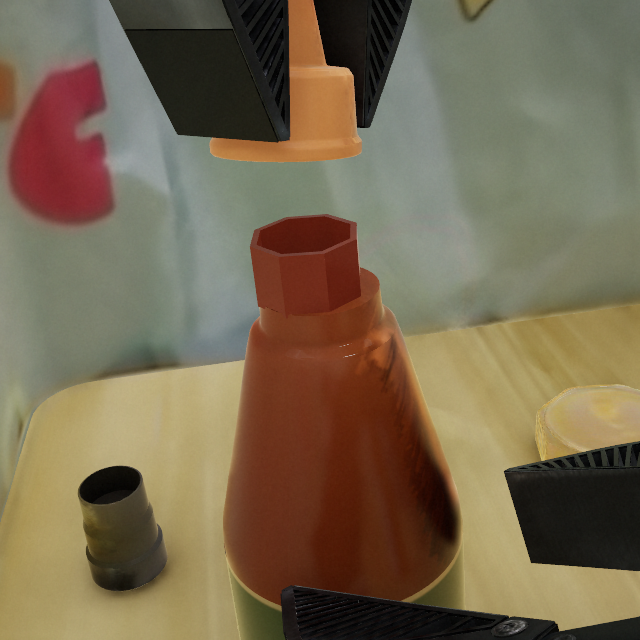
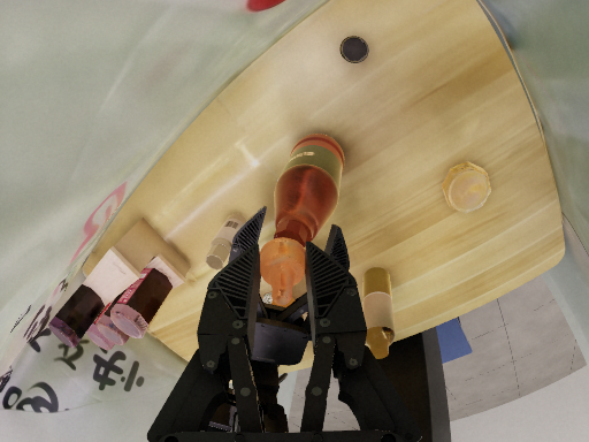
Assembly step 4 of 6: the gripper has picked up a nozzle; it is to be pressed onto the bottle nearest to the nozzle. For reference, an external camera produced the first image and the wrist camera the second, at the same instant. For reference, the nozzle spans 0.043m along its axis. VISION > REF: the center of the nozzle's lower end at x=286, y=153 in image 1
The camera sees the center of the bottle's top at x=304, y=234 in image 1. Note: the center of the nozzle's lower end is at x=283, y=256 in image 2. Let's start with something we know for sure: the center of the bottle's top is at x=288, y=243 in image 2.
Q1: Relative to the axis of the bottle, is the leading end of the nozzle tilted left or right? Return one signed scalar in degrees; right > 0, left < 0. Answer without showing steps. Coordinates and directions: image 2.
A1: -11

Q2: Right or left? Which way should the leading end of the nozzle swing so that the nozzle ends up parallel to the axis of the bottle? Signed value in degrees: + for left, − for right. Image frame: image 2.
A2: -11

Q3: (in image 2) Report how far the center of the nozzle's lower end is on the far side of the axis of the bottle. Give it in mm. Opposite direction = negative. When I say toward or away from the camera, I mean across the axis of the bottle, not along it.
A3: -2.3

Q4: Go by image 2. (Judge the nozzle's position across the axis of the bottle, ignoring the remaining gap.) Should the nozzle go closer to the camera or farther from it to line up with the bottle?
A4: Farther

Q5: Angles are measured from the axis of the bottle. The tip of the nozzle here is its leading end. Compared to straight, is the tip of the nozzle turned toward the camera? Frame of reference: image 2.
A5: No

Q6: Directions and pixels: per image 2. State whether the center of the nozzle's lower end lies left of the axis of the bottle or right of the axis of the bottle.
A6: Left
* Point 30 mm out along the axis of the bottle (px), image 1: x=289, y=99
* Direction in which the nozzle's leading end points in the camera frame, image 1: [0.00, 0.96, 0.29]
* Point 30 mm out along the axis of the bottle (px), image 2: x=279, y=270
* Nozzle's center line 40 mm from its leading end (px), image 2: x=282, y=298
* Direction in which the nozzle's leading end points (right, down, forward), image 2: [-0.02, -0.51, 0.86]
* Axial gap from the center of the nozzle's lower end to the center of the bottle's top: 18.3 mm
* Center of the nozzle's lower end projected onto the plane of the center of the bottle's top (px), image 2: x=288, y=241
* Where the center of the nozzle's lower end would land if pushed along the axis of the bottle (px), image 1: x=295, y=232
